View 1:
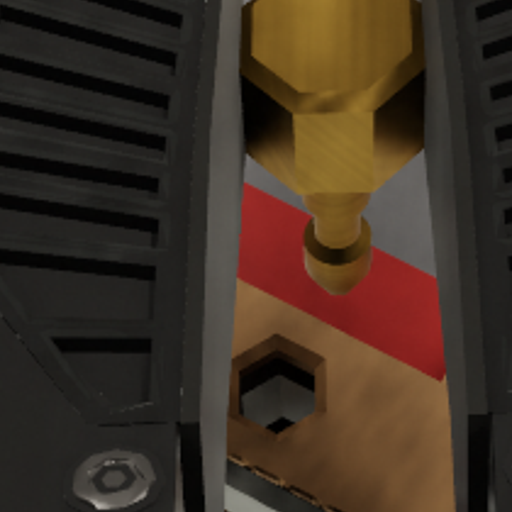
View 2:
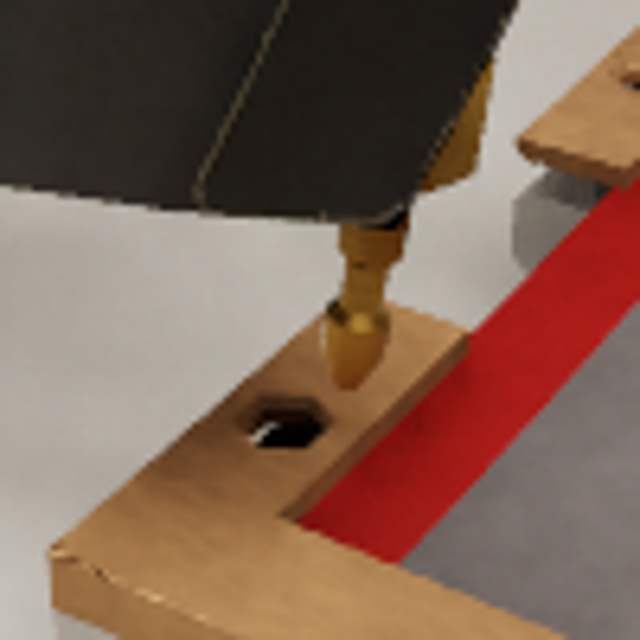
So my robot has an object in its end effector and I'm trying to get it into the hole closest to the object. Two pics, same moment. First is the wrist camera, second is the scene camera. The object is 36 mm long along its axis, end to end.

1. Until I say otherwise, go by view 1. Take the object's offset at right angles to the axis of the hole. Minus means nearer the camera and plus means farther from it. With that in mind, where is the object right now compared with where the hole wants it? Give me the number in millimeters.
+6 mm

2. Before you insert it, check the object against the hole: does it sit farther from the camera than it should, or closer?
Farther

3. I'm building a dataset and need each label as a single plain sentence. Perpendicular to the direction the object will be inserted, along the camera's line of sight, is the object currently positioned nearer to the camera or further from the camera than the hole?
It is positioned further from the camera.

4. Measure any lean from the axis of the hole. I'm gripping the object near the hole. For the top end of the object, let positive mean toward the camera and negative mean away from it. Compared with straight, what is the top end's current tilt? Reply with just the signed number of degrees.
-9

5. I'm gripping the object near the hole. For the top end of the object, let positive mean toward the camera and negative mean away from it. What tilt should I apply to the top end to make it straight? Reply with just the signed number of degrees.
9

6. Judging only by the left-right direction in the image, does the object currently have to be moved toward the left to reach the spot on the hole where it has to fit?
Yes

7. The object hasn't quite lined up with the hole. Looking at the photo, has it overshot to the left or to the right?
It has overshot to the right.
